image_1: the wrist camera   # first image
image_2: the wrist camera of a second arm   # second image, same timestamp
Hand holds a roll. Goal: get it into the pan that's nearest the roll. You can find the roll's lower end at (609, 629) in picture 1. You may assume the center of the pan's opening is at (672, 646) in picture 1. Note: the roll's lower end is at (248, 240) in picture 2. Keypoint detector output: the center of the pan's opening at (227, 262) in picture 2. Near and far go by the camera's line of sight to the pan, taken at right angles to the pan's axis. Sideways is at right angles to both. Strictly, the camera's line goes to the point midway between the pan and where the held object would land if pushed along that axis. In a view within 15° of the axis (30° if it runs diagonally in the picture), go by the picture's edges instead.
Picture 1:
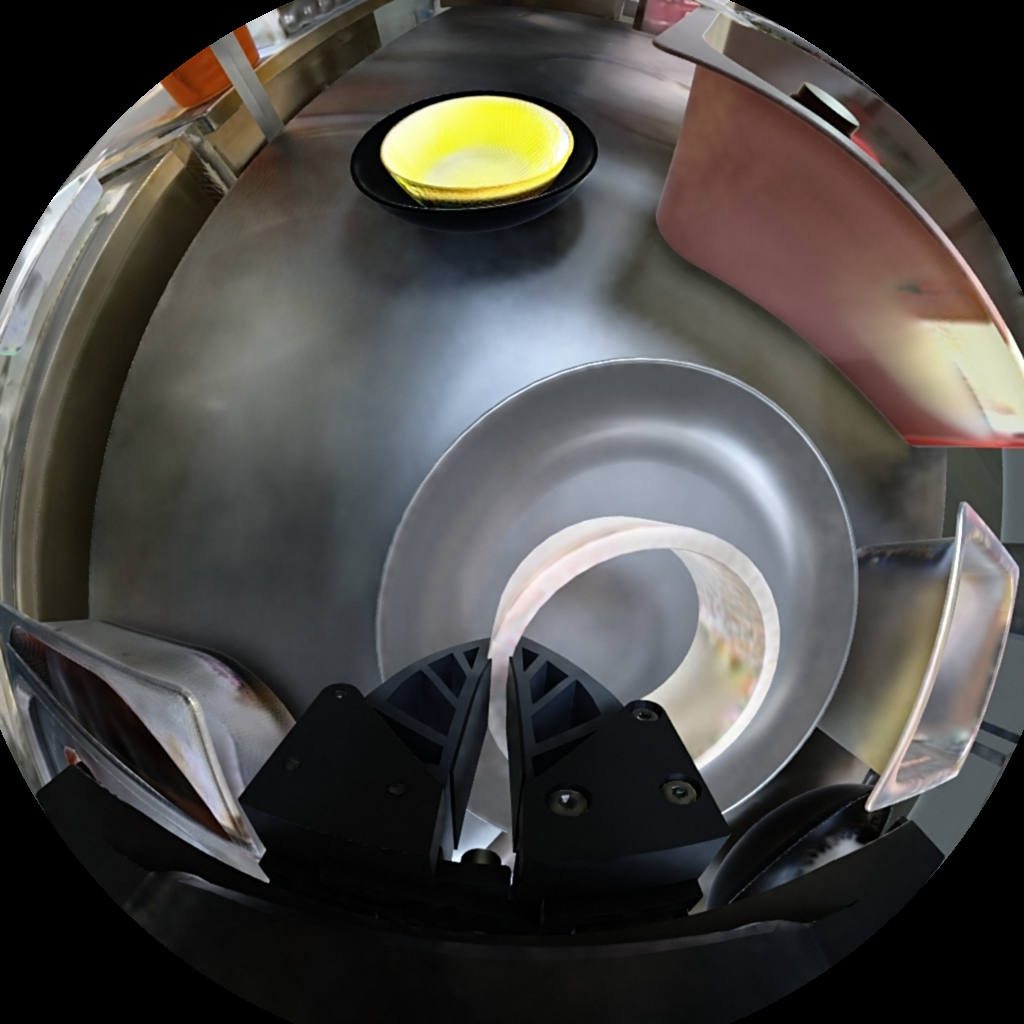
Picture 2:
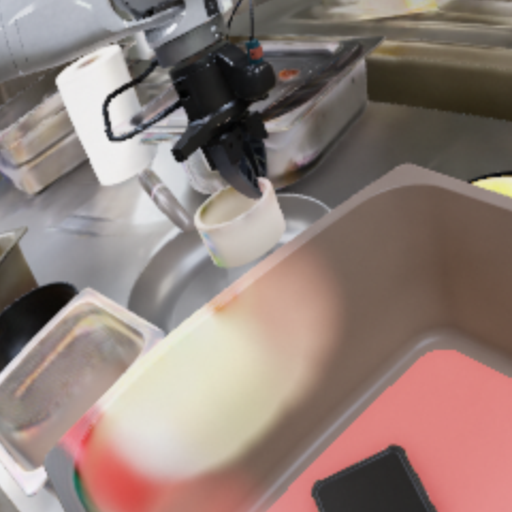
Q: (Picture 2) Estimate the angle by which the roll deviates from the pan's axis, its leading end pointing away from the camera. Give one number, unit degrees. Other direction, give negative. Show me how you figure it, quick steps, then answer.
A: If it were straight, the roll would be seen about 60° from end-on
It's seen about 63° from end-on
Its rear end leans 63 - 60 = 3° away from the camera, so its leading end points toward the camera
Answer: -3
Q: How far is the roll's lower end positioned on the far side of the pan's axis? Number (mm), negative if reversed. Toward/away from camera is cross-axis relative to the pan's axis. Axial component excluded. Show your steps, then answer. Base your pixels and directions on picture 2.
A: Picture 2: leading end at (248, 240), pan at (227, 262)
Picture 1: leading end at (609, 629), pan at (672, 646)
Let g be the gap along the axis, d the offset away from picture 2's camera, and s the offset to the right in picture 2
s ≈ 29.3 mm
In picture 2 it looks 10.7 mm out along the axis: 0.86 g + 0.51 d - 0.01 s = 10.7
In picture 1 it looks 9.5 mm across the axis (down is positive): 0.99 d - 0.12 s = 9.5
Solving: g = 5.0 mm, d = 13.1 mm
Answer: 13.1
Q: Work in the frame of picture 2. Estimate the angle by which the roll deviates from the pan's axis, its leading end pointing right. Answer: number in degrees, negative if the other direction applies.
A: 2
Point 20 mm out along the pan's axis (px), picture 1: (692, 661)
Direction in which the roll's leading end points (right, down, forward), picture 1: [0.00, -0.03, 1.00]
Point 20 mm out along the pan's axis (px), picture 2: (221, 247)
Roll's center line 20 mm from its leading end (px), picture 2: (241, 224)
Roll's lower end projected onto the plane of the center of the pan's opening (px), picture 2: (249, 244)
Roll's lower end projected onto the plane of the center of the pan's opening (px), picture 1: (606, 625)
